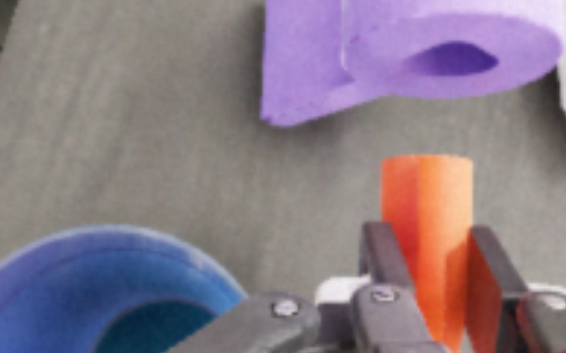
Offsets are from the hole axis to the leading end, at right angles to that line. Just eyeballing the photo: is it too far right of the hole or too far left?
It's too far left.
